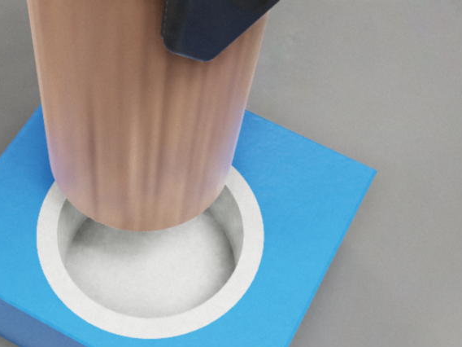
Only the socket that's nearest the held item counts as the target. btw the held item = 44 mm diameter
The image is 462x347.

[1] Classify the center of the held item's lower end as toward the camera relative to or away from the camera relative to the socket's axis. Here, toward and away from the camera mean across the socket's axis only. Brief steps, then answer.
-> Bottom at (140, 151), socket at (150, 229)
Gap along the axis ≈ 8.0 mm
Pushed straight in, it lands at (141, 168)
Its miss has a component of 61.2 px away from the camera
Scale that way ≈ 3.56 px/mm
Offset = 61.2 / 3.56 = 17.2 mm
So: away
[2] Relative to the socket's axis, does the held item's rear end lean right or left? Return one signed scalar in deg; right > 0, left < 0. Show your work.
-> Bottom at (140, 151)
30 mm back along its center line: (145, 71)
If it were straight, that would be at (138, 74)
The difference has a component of 6.5 px right
At about 4.82 px/mm, that's 6.5 / 4.82 = 1.3 mm
Its rear end leans asin(1.3 / 30) = 2° that way, so its bottom points left
So: 2
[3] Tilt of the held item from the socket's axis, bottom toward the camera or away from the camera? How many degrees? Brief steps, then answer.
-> Bottom at (140, 151)
30 mm back along its center line: (145, 71)
If it were straight, that would be at (138, 74)
The difference has a component of 2.3 px away from the camera
At about 3.89 px/mm, that's 2.3 / 3.89 = 0.6 mm
Its rear end leans asin(0.6 / 30) = 1° that way, so its bottom points toward the camera
So: 1° toward
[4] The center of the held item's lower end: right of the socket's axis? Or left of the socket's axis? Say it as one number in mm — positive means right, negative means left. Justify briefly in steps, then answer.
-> Bottom at (140, 151), socket at (150, 229)
Gap along the axis ≈ 8.0 mm
Pushed straight in, it lands at (141, 168)
Its miss has a component of 8.0 px left
Scale that way ≈ 4.05 px/mm
Offset = 8.0 / 4.05 = 2.0 mm
So: -2.0
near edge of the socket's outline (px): (152, 318)
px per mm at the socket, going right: 4.1
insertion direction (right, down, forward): [-0.02, 0.44, 0.90]
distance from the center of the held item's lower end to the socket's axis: 17.3 mm
